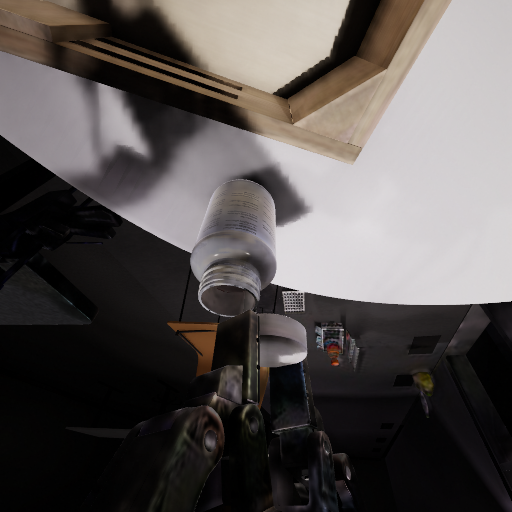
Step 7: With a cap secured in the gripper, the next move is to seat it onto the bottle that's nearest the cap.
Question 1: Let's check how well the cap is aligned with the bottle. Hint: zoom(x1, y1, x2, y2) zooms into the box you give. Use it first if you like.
zoom(180, 240, 390, 450)
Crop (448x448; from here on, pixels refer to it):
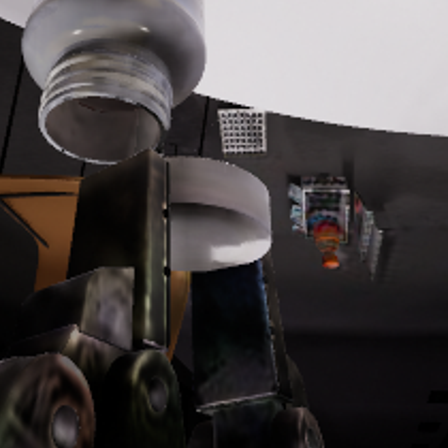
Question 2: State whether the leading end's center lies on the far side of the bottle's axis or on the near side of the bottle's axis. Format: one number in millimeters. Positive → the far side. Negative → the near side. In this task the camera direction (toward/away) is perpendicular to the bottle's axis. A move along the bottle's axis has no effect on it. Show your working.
Leading end at (187, 198), bottle at (103, 131)
Gap along the axis ≈ 16.2 mm
Pushed straight on, it lands at (188, 142)
Its miss has a component of 3.6 px to the far side
Scale that way ≈ 2.04 px/mm
Offset = 3.6 / 2.04 = 1.8 mm
Answer: 1.8
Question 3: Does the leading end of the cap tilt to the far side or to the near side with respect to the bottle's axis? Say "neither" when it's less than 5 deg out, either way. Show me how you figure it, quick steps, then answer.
If it were straight, the cap would be seen about 64° from end-on
It's seen about 64° from end-on
Its back end leans 64 - 64 = 0°
Answer: neither
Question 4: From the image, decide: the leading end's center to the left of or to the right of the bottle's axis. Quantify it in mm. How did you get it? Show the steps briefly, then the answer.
Leading end at (187, 198), bottle at (103, 131)
Gap along the axis ≈ 16.2 mm
Pushed straight on, it lands at (188, 142)
Its miss has a component of 85.6 px right
Scale that way ≈ 3.69 px/mm
Offset = 85.6 / 3.69 = 23.2 mm
Answer: right, 23.2 mm
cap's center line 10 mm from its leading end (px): (186, 238)
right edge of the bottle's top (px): (167, 136)
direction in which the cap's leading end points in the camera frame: [0.06, -0.71, 0.70]
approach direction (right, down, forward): [0.05, -0.71, 0.70]
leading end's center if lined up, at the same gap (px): (94, 187)
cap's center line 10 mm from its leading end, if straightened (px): (186, 238)
